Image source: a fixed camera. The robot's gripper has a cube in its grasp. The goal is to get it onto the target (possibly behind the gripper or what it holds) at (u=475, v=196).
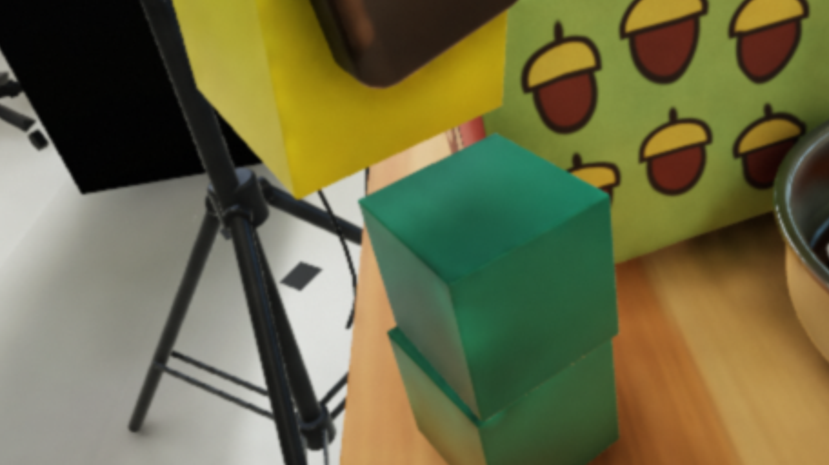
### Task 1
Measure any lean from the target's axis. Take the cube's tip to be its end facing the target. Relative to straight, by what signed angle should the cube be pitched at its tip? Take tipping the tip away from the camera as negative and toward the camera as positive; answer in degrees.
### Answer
+9°

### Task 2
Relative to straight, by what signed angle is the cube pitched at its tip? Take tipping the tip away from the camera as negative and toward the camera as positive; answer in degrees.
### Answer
-9°

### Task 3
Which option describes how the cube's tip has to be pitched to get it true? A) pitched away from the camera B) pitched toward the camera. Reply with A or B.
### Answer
B

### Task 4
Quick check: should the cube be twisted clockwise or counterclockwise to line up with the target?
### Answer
clockwise

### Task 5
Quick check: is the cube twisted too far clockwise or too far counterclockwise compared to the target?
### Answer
counterclockwise

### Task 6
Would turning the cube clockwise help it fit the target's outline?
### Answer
Yes.

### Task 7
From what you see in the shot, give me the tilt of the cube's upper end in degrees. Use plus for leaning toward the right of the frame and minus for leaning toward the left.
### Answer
9°

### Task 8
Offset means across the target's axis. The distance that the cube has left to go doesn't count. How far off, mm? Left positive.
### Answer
15 mm

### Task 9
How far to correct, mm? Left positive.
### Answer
-15 mm

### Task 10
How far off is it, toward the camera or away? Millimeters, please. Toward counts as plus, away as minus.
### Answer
+7 mm
